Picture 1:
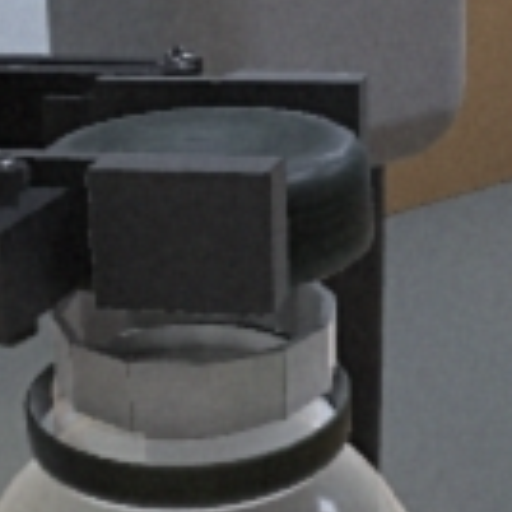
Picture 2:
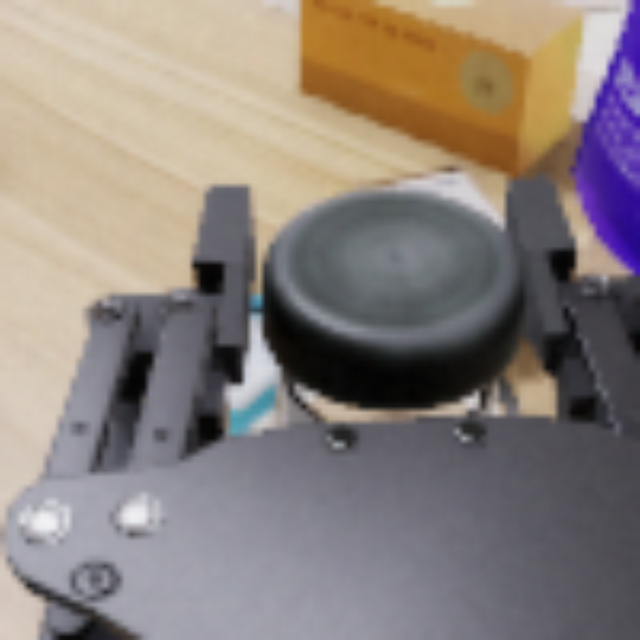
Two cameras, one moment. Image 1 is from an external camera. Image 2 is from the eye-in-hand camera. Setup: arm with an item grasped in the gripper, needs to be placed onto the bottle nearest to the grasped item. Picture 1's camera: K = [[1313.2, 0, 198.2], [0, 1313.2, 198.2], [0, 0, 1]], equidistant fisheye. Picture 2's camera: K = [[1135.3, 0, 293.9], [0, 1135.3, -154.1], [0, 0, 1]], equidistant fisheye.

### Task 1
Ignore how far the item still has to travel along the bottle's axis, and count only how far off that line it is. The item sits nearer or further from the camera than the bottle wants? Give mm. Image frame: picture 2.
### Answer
Further, 1.5 mm.

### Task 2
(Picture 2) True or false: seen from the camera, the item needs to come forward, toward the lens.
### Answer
True

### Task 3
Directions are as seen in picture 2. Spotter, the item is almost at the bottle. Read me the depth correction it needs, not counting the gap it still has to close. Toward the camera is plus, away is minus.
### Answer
+1.5 mm

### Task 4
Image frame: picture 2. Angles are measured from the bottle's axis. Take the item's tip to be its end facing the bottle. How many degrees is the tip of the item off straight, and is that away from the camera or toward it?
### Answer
2°, away from the camera

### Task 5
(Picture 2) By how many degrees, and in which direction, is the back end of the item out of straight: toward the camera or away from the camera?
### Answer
2°, toward the camera

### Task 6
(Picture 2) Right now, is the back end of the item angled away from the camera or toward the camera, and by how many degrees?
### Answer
Toward the camera, 2 degrees
